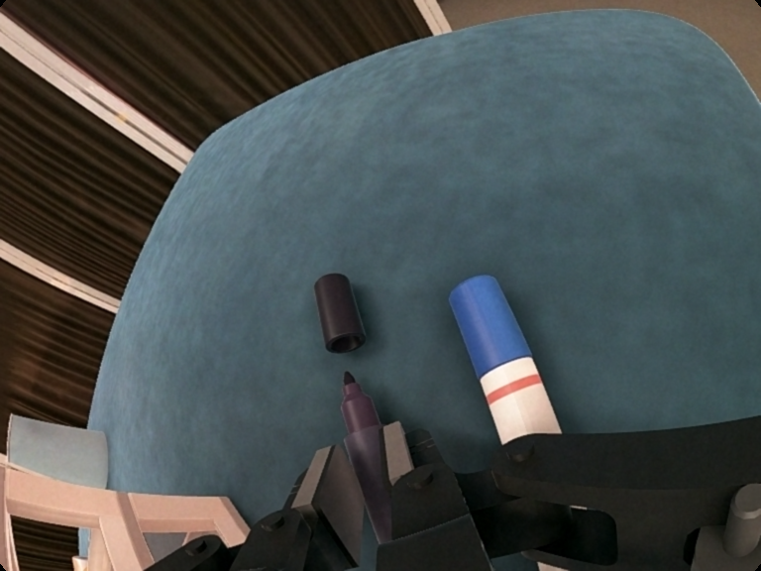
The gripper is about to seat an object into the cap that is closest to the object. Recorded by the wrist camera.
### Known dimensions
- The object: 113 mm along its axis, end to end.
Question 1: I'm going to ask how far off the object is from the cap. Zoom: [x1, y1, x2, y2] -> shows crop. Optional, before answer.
[280, 290, 450, 460]
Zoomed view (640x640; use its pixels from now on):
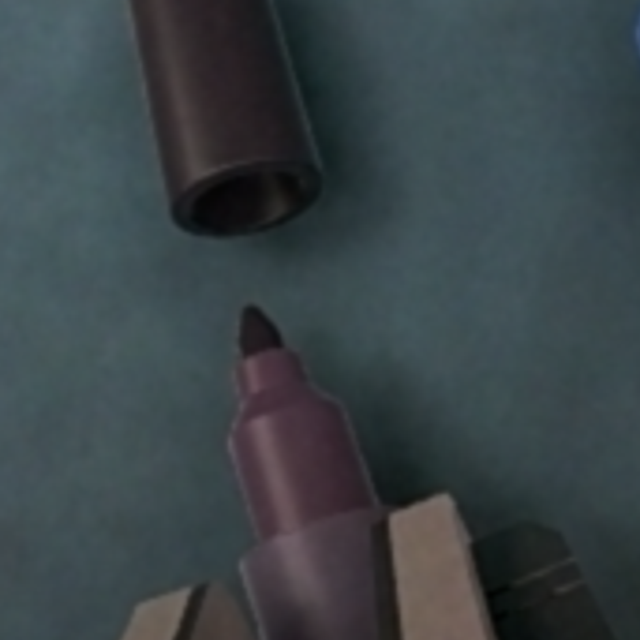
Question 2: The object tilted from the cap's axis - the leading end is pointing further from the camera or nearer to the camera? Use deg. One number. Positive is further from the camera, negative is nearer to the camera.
+2.1
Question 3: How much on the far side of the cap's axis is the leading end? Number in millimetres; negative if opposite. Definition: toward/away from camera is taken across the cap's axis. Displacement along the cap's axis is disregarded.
-3.3
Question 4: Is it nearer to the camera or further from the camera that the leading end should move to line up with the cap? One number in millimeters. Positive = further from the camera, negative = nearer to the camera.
+3.3
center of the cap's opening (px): [248, 202]
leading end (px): [248, 306]
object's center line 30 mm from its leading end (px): [338, 581]
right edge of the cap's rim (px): [303, 188]
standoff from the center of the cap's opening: 13.4 mm
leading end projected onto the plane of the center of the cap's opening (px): [221, 194]
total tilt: 3.5 deg
